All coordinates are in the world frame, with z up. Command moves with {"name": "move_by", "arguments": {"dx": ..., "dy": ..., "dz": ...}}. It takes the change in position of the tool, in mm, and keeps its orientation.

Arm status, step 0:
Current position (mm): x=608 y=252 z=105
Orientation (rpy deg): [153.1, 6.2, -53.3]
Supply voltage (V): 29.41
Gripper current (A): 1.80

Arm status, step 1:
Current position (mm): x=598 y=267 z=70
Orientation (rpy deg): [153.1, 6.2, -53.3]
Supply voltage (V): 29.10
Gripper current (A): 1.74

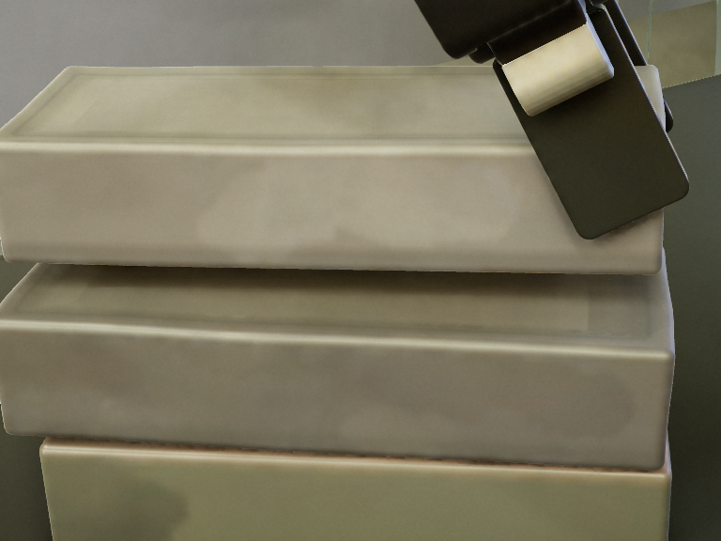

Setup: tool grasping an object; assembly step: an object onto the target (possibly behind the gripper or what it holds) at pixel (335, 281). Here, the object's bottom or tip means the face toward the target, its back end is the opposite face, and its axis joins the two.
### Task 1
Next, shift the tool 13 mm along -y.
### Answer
{"name": "move_by", "arguments": {"dx": 0, "dy": -13, "dz": 0}}
